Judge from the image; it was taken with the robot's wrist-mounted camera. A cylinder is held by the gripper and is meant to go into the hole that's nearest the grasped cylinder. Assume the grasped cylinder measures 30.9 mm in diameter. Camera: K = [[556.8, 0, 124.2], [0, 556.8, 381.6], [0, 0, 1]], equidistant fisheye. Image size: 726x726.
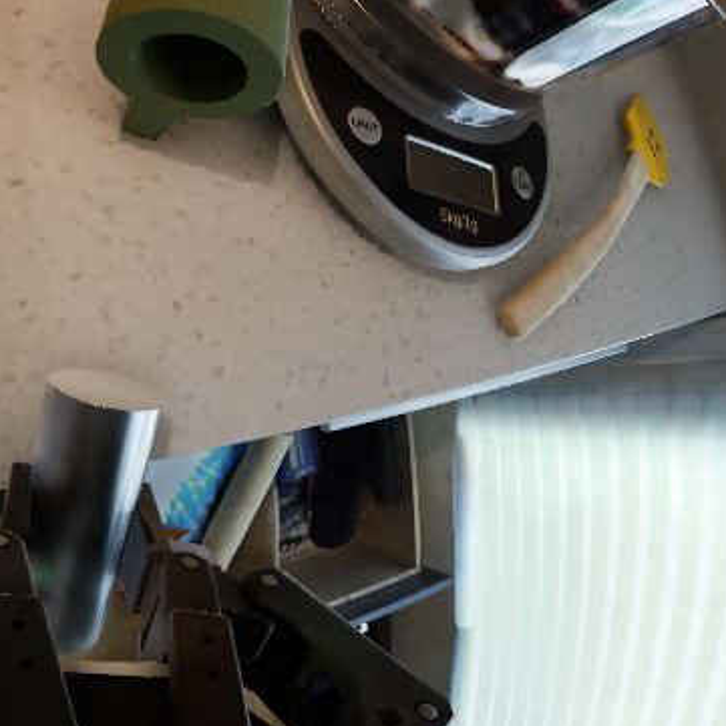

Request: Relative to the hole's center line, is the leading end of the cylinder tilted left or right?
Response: right
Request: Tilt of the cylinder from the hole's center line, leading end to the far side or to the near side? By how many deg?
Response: near side, 19°
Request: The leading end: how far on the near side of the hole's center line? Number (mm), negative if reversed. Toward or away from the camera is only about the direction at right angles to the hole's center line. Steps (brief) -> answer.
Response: Leading end at (106, 388), hole at (188, 70)
Gap along the axis ≈ 88.3 mm
Pushed straight in, it lands at (165, 94)
Its miss has a component of 27.8 px to the far side
Scale that way ≈ 1.9 px/mm
Offset = 27.8 / 1.9 = 14.6 mm
So: -14.6
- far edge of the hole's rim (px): (181, 100)
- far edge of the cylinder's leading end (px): (110, 373)
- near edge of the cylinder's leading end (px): (101, 405)
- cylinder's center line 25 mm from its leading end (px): (87, 473)
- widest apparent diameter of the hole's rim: 119 px
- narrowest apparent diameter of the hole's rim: 67 px
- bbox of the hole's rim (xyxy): [130, 33, 248, 102]
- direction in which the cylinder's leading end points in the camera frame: [0.22, -0.94, -0.26]
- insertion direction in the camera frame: [0.19, -0.98, 0.06]
